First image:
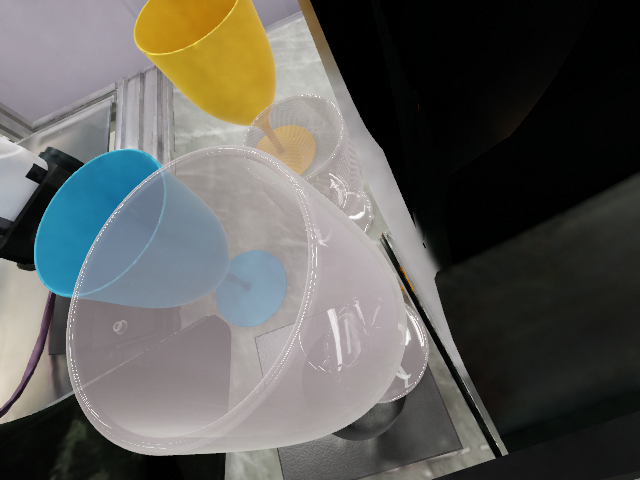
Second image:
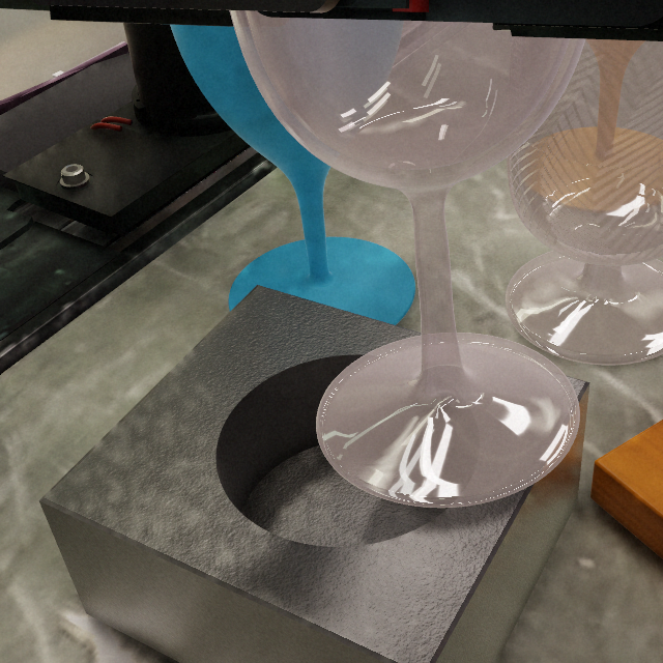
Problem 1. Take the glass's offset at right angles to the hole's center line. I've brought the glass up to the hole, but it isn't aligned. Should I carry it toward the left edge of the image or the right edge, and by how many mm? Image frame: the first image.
The left edge, 16 mm
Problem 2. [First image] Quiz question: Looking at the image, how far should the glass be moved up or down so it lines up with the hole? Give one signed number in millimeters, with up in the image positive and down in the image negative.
-21 mm
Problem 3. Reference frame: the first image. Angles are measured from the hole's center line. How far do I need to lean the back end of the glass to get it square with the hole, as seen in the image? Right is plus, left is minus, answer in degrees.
4.9°
